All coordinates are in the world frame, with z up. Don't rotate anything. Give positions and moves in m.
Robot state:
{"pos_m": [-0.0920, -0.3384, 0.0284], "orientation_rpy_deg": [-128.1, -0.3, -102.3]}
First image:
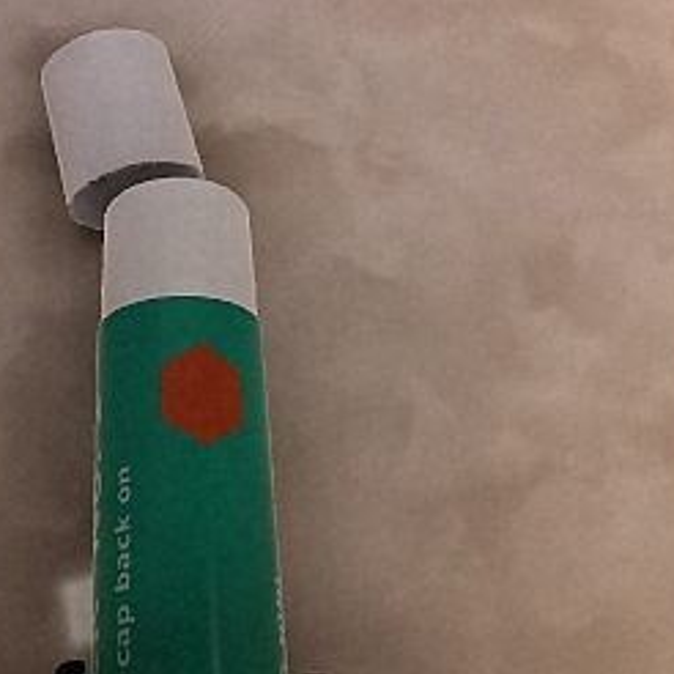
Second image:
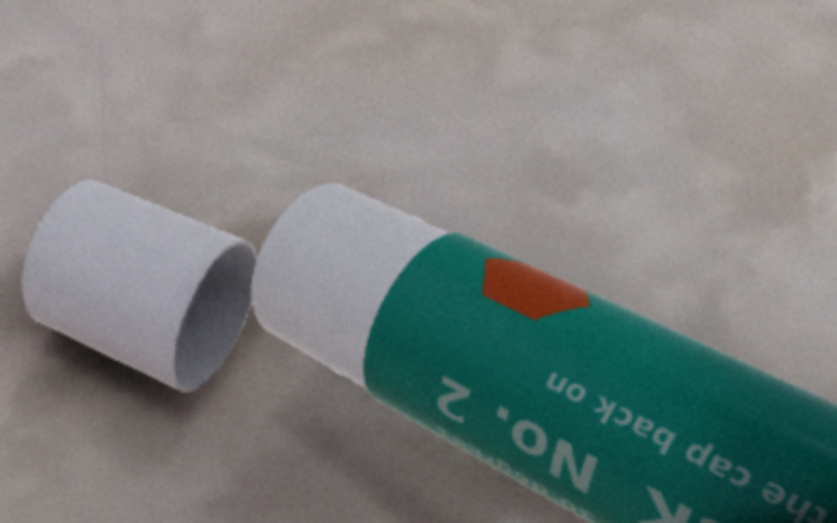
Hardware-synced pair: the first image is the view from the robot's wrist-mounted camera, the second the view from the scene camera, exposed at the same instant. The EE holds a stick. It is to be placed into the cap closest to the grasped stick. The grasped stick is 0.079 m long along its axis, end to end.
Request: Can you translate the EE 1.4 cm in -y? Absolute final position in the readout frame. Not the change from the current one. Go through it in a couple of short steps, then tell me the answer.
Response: Now at [-0.0920, -0.3384, 0.0284]
Move by [0.0000, -0.0140, 0.0000]
x: -0.0920 + 0.0000 = -0.0920
y: -0.3384 - 0.0140 = -0.3524
z: 0.0284 + 0.0000 = 0.0284
Answer: [-0.0920, -0.3524, 0.0284]

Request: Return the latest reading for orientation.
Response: [-128.1, -0.3, -102.3]
